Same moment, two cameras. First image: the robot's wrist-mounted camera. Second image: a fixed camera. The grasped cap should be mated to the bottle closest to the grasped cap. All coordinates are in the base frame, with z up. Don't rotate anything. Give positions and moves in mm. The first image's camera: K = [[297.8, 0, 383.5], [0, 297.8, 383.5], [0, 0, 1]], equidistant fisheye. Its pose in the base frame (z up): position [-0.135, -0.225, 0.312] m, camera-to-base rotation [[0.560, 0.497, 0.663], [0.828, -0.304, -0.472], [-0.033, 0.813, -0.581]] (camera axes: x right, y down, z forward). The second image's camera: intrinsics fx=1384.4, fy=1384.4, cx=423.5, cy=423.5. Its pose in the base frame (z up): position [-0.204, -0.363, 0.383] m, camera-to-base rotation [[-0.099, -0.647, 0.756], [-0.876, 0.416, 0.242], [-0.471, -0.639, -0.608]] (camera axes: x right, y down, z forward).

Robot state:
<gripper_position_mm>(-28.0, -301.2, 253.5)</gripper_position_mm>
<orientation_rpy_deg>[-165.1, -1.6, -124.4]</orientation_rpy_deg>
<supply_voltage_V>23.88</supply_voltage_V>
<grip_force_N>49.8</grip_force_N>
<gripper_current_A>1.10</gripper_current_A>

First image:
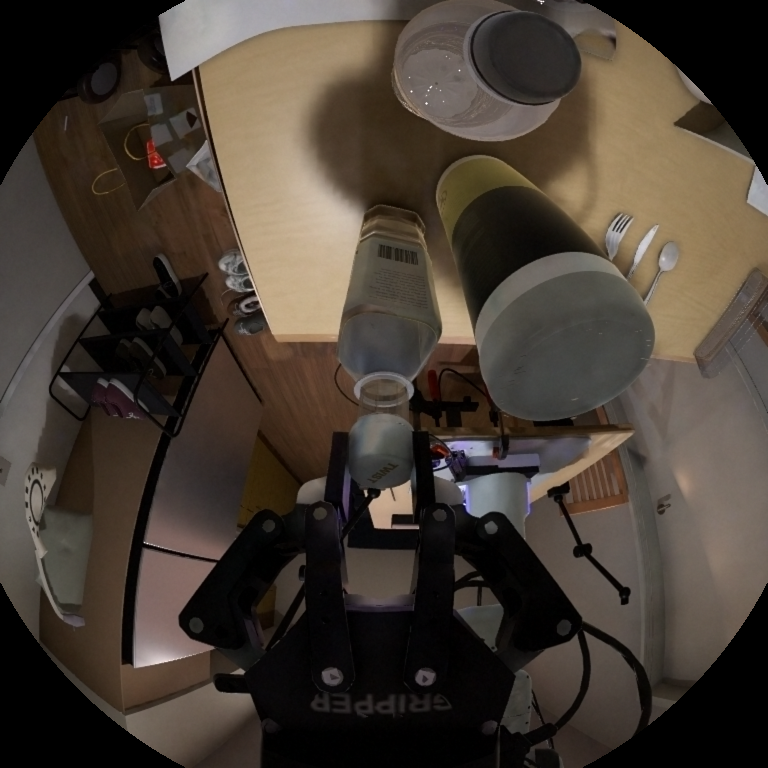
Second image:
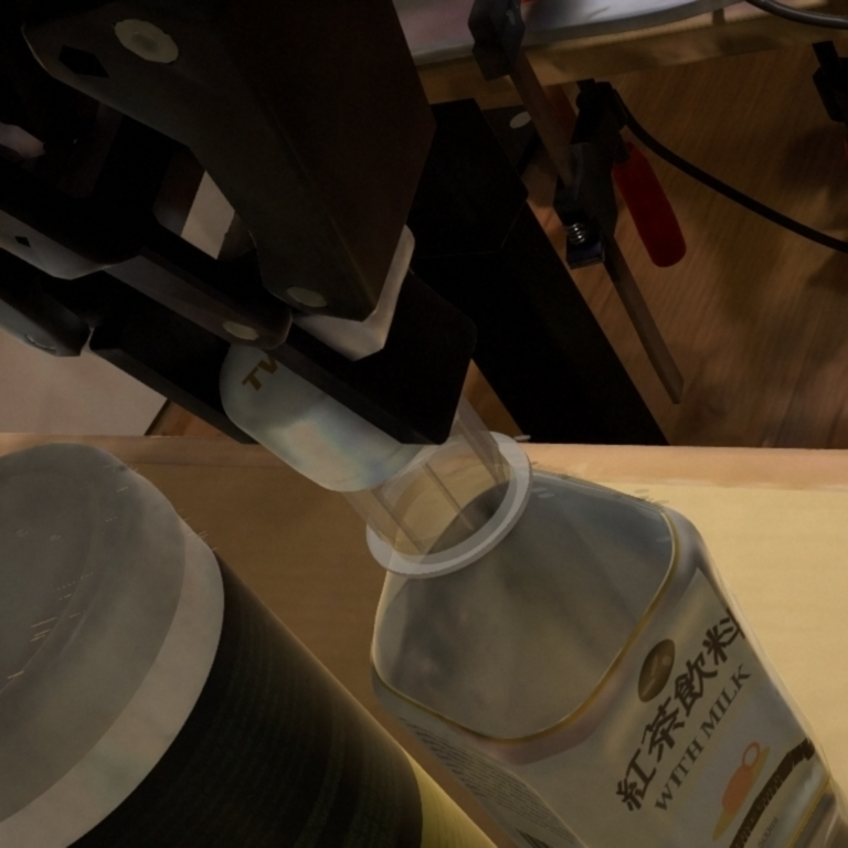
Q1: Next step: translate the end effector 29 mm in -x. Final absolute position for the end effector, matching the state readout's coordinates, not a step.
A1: (-57.0, -301.2, 253.5)
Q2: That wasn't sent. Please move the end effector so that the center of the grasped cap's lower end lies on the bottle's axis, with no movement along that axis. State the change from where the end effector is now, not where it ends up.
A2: (0.2, -0.1, 0.0)
